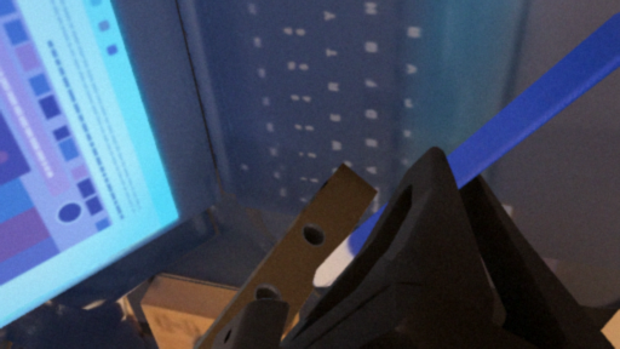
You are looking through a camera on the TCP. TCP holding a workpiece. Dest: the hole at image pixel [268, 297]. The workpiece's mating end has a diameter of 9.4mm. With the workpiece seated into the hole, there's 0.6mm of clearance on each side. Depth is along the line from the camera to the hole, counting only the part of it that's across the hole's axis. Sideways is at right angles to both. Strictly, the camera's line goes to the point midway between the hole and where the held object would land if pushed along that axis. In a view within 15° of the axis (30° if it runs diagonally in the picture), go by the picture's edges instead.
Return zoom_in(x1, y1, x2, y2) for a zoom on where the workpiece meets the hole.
zoom_in(210, 189, 370, 349)
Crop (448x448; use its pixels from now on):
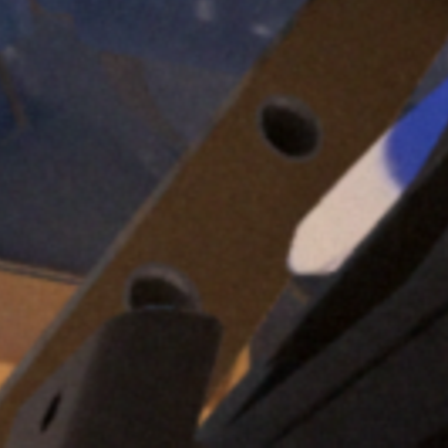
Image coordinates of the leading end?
(296, 265)
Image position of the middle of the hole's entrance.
(162, 302)
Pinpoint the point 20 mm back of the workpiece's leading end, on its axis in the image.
(364, 209)
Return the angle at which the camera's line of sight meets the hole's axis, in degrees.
34°
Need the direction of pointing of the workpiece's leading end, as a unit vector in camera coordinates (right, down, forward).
[-0.45, 0.51, 0.73]
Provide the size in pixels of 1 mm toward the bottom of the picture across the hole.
6.9
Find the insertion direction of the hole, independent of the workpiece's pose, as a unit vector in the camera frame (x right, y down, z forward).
[-0.45, 0.54, 0.71]
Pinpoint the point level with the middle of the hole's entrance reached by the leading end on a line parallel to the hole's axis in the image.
(252, 304)
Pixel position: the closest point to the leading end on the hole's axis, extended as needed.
(203, 262)
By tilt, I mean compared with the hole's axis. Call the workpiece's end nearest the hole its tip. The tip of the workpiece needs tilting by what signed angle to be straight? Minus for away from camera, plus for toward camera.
+2°
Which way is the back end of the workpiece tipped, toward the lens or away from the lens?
Toward the lens
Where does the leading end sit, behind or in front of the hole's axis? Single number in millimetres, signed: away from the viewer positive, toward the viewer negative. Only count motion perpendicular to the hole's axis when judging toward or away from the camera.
+11.6
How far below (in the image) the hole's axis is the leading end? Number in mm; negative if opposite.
+9.2
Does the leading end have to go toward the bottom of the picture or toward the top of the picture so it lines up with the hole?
up
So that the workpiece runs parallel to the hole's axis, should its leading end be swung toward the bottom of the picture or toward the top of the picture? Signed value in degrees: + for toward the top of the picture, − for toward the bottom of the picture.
-2
